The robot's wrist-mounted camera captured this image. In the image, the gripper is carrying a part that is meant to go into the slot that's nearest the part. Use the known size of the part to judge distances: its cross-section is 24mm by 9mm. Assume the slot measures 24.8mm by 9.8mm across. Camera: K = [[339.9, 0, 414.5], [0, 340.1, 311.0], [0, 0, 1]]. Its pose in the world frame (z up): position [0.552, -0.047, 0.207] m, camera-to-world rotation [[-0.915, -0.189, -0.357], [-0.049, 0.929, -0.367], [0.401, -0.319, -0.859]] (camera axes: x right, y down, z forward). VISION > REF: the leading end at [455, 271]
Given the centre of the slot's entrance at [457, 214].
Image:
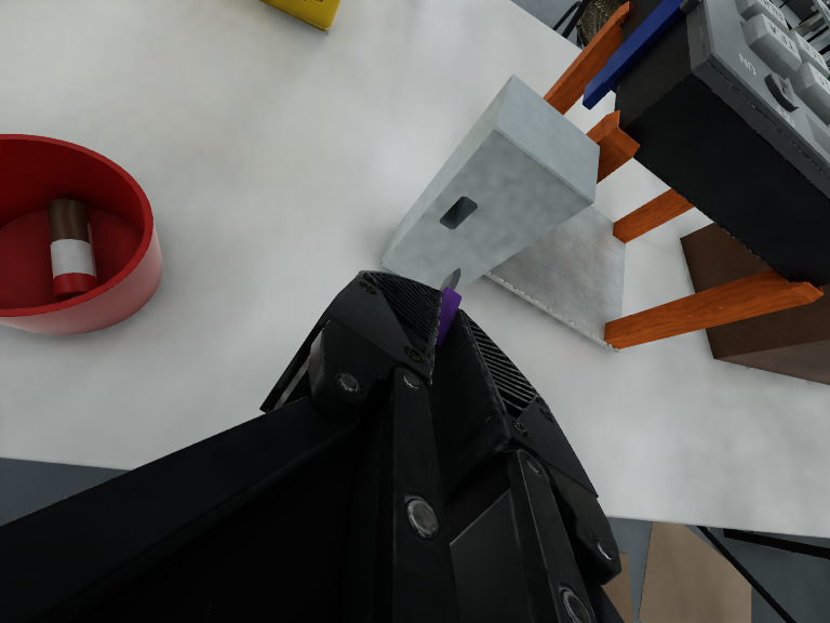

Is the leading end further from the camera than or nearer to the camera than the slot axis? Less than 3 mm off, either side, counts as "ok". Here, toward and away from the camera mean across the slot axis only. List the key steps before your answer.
Leading end at [455, 271], slot at [457, 214]
Gap along the axis ≈ 32.8 mm
Pushed straight in, it lands at [471, 221]
Its miss has a component of 3.3 px further from the camera
Scale that way ≈ 1.41 px/mm
Offset = 3.3 / 1.41 = 2.3 mm
Final answer: ok
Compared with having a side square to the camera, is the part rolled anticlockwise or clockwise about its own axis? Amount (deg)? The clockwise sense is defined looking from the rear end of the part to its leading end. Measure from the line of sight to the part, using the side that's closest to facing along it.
18° clockwise
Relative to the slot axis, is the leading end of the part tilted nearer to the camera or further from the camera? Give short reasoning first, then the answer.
If it were straight, the part would be seen about 55° from end-on
It's seen about 51° from end-on
Its rear end leans 55 - 51 = 4° nearer to the camera, so its leading end points further from the camera
Final answer: further
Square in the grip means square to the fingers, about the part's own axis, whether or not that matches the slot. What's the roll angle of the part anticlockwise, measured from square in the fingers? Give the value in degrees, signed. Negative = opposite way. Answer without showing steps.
-3
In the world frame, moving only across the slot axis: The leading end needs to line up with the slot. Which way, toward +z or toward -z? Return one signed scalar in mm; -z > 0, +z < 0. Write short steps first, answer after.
Move to the right ≈ -7.9 mm, along [-0.91, 0.27, 0.32]
Move further from the camera ≈ -2.3 mm, along [-0.31, 0.09, -0.95]
z: -7.9 × 0.32 + -2.3 × -0.95 = -0.3 mm
Final answer: 0.3
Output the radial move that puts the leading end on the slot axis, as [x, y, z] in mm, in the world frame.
[7.9, -2.3, -0.3]
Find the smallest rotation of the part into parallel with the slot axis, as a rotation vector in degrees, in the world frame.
[-1, 0, 7]
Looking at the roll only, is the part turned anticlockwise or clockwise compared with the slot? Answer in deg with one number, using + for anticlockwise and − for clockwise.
0
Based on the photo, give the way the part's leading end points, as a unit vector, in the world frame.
[-0.39, -0.92, -0.03]
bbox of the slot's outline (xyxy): [437, 194, 479, 231]
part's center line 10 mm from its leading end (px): [448, 286]
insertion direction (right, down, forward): [0.30, -0.84, 0.45]
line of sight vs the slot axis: 46°
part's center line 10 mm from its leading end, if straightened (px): [450, 288]
